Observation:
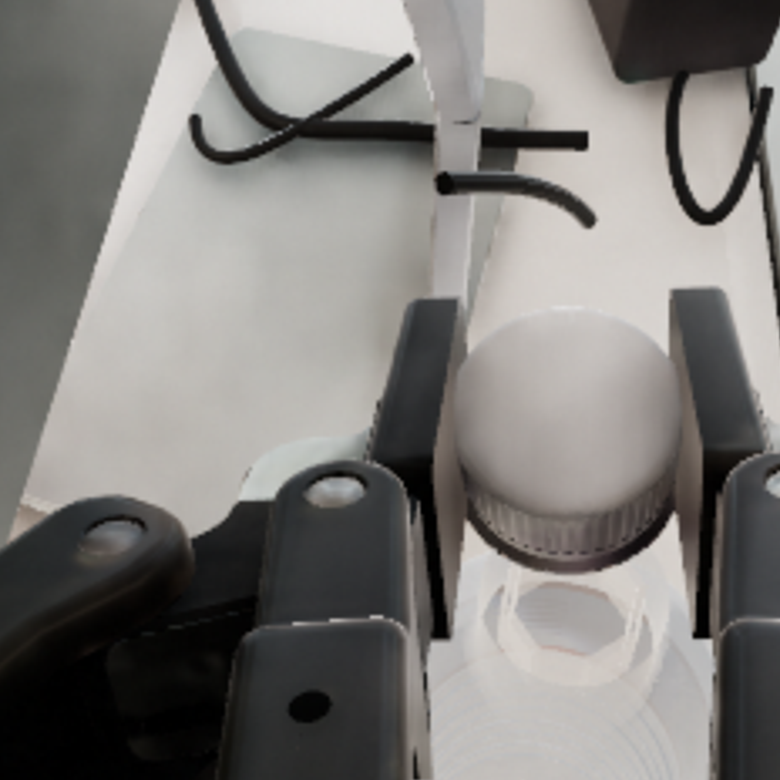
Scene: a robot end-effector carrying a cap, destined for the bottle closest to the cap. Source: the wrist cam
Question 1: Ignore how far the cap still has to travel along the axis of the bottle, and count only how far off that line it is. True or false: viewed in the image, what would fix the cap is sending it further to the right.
True
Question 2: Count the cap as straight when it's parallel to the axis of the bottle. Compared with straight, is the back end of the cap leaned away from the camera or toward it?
Toward the camera
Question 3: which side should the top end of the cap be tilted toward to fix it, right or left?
right
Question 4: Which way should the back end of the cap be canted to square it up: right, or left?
It should be canted right.
